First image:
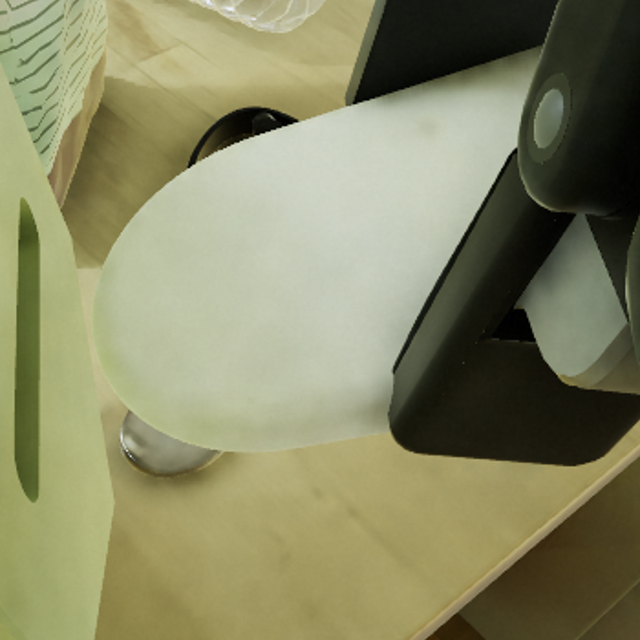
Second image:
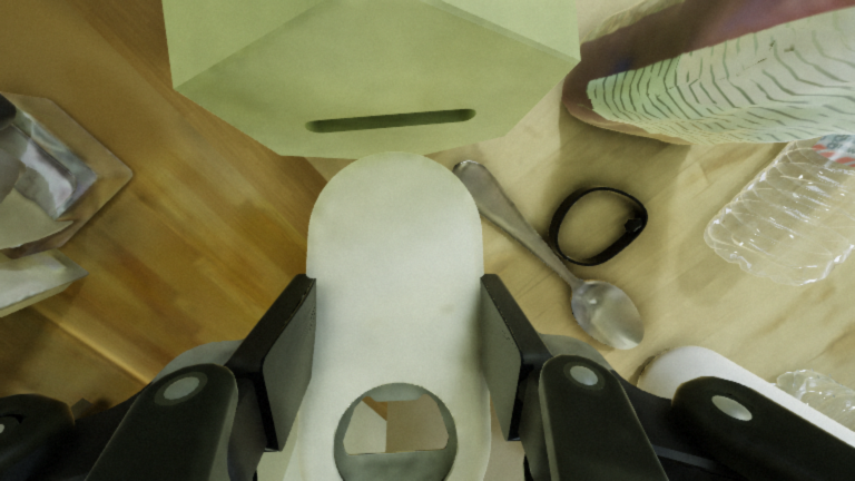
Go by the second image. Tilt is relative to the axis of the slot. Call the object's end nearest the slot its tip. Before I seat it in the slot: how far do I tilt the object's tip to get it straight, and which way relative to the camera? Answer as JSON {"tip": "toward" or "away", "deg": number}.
{"tip": "toward", "deg": 12}

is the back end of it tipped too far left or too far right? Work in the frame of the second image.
left

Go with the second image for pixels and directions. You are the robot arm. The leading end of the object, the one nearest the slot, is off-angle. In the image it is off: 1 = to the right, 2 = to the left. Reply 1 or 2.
1

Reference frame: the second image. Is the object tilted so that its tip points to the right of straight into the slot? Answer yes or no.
yes
